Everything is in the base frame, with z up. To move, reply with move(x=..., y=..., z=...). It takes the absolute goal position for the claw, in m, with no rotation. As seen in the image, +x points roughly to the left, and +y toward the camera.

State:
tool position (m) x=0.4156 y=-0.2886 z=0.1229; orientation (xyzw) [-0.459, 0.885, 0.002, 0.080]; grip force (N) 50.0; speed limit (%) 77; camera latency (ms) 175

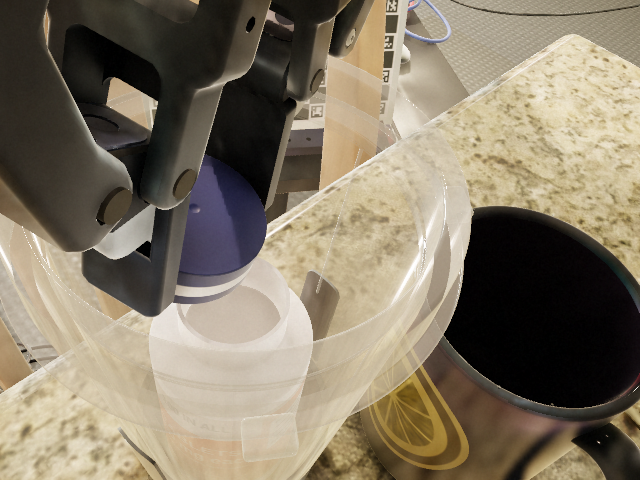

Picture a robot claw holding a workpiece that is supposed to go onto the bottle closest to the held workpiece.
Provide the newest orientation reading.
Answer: [-0.459, 0.885, 0.002, 0.080]
